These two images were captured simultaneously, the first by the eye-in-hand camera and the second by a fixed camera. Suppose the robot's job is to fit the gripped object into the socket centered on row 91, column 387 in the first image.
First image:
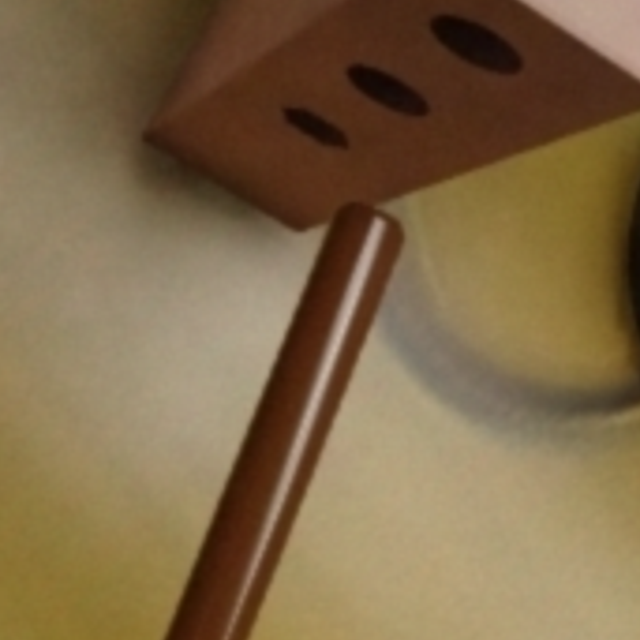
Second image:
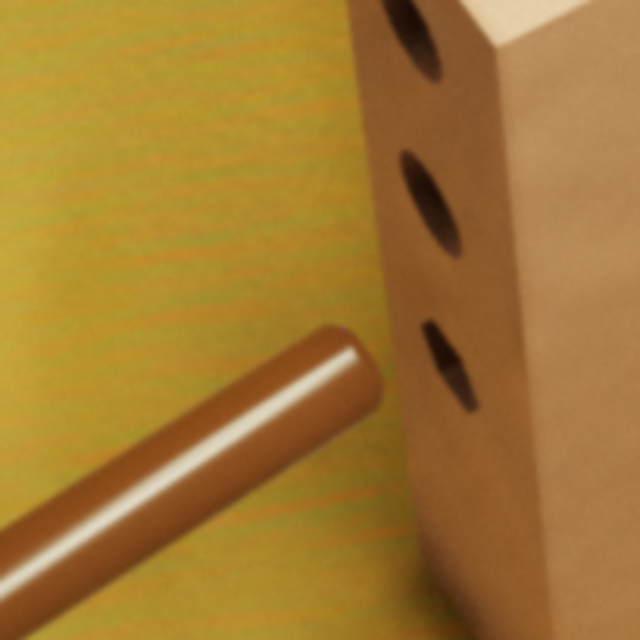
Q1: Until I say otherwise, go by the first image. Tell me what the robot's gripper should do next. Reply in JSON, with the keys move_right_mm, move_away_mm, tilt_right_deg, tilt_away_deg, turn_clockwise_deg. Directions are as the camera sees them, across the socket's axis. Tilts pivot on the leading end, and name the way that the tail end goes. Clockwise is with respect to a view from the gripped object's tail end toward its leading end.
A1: {"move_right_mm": -3.8, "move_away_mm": -5.5, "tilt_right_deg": -6, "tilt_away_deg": -1, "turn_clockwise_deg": 0}
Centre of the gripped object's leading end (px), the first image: (373, 215)
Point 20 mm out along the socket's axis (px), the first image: (276, 300)
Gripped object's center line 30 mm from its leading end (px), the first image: (243, 544)
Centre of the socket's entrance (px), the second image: (430, 204)
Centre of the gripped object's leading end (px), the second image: (360, 360)
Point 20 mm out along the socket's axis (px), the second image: (152, 349)
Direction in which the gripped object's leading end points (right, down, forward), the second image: [0.81, -0.51, 0.29]
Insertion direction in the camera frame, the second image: [0.87, -0.45, 0.23]
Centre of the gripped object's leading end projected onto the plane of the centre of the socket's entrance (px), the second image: (475, 299)
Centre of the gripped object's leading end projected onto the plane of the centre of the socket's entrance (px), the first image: (417, 131)
